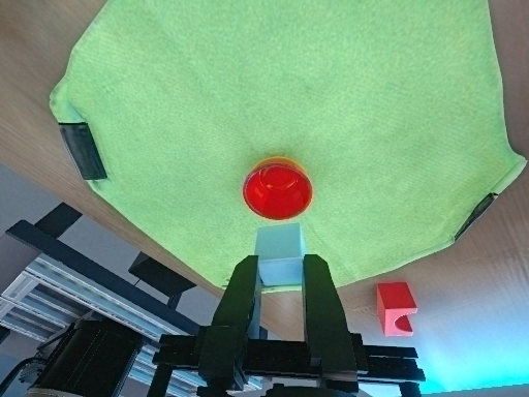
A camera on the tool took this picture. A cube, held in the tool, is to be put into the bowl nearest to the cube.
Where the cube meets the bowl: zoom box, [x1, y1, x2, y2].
[210, 170, 380, 340]
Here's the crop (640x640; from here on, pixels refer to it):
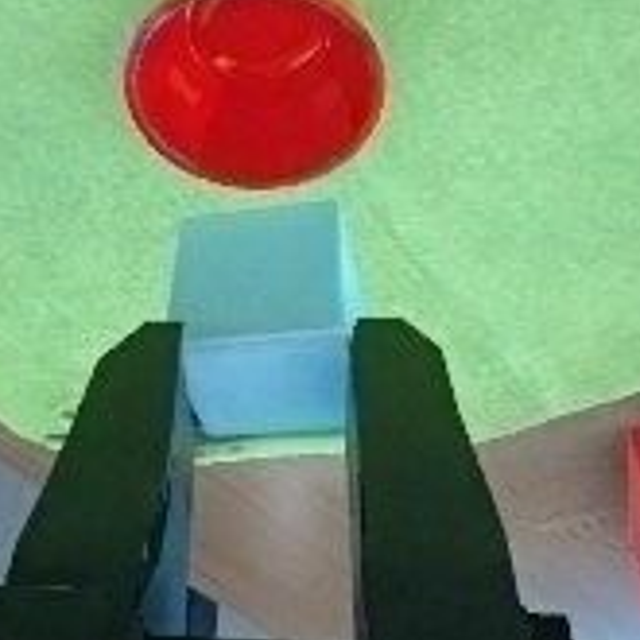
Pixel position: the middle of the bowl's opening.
(252, 93)
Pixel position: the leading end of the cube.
(272, 256)
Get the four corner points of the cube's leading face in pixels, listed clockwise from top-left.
(177, 216), (337, 195), (361, 293), (216, 308)
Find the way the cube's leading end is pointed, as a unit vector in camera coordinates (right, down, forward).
[0.08, -0.65, 0.75]
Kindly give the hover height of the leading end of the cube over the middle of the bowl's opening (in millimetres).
31.8 mm
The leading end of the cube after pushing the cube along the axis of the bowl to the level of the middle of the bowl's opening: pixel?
(278, 130)
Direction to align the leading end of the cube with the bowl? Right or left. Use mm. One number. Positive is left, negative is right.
+5.2
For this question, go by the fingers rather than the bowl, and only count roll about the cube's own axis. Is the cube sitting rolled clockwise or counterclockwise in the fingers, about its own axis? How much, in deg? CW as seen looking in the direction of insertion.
counterclockwise, 10°
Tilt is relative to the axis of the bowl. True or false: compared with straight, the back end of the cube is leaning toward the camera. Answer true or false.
false
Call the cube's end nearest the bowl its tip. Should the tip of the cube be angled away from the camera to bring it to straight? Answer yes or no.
yes
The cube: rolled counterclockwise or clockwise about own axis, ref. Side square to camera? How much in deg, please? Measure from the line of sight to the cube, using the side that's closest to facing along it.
counterclockwise, 13°
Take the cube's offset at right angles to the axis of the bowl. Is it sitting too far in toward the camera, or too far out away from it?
Too far out away from it
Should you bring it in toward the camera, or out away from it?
In toward the camera
